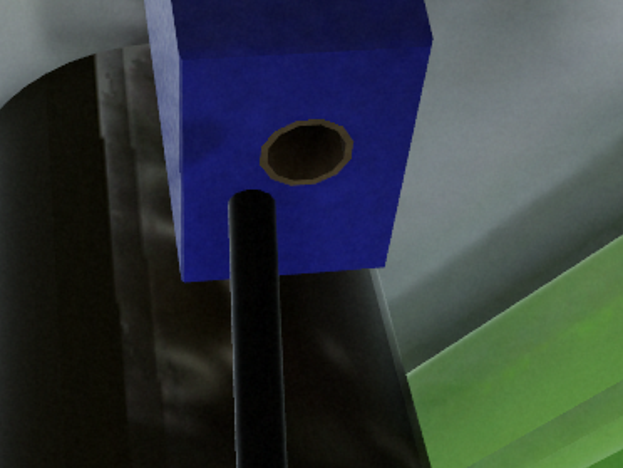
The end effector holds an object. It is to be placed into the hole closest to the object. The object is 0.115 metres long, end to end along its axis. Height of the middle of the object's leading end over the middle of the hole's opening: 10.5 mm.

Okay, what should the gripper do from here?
Tilt the object's back end 6° to the right, pivoting on its leading end. Move the object 5.8 mm to the right and 7.3 mm further from the camera. Then slide it straight in.

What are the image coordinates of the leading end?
[251, 204]

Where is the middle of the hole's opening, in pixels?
[306, 153]

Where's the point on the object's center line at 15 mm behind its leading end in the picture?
[257, 353]

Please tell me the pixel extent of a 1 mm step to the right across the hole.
10.4

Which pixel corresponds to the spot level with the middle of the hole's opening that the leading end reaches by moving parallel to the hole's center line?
[236, 111]
